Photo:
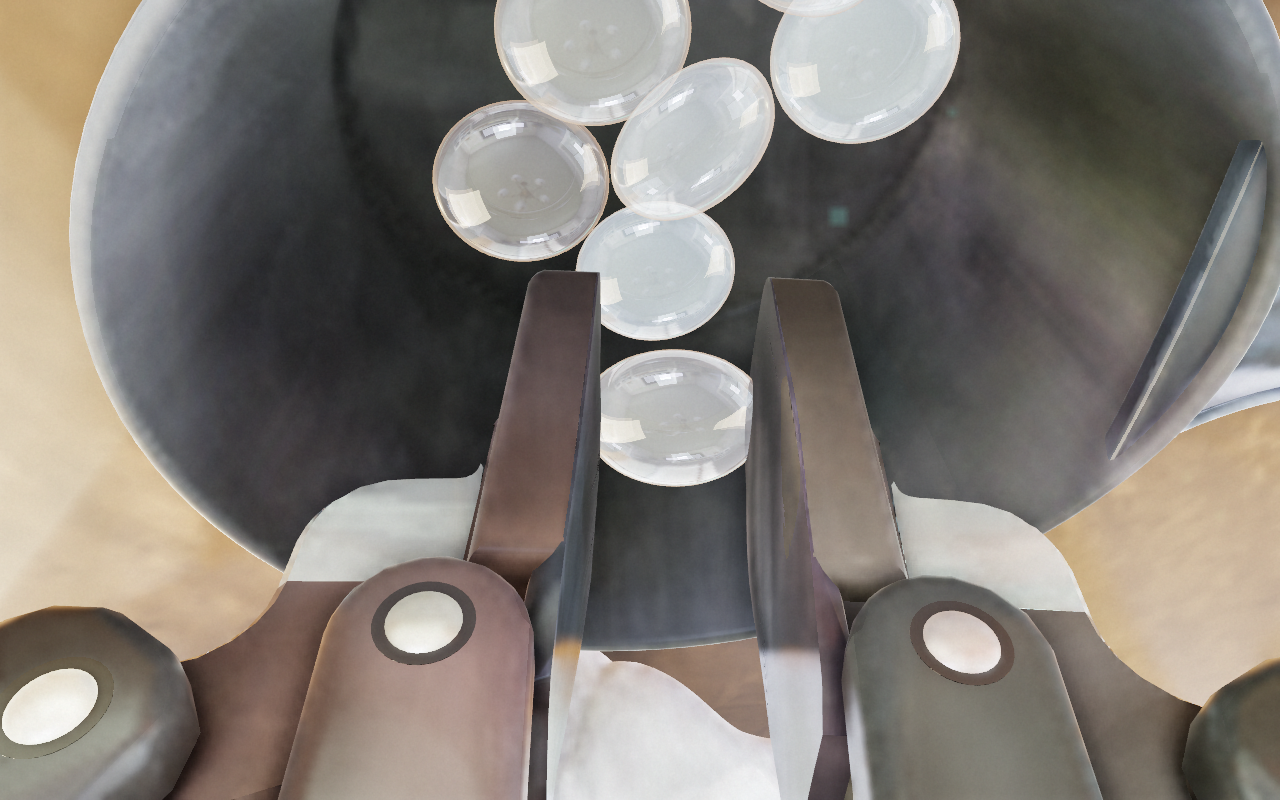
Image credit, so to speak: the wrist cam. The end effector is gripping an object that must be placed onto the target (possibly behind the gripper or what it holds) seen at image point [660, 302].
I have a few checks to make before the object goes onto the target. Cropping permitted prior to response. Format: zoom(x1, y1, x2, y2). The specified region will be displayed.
zoom(490, 220, 840, 570)
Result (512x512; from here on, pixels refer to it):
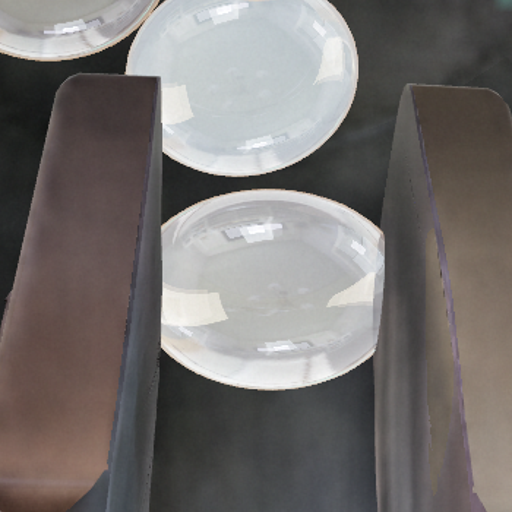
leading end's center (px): (269, 252)
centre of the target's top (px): (249, 121)
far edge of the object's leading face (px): (282, 320)
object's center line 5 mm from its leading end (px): (269, 309)
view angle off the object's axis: 53.9°
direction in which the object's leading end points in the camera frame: [0.03, -0.81, 0.58]
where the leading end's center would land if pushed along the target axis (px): (249, 122)

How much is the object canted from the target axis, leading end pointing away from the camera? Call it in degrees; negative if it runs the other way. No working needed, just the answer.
-7.4

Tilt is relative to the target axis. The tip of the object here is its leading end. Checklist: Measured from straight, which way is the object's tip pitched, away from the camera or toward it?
The tip is pitched 7.4° toward the camera.

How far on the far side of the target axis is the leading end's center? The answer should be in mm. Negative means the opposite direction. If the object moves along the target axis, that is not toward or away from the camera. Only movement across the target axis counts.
0

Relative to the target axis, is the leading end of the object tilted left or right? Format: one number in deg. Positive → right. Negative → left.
7.8

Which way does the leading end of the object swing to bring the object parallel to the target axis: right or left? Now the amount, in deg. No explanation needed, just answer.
left, 7.8°
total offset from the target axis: 0 mm
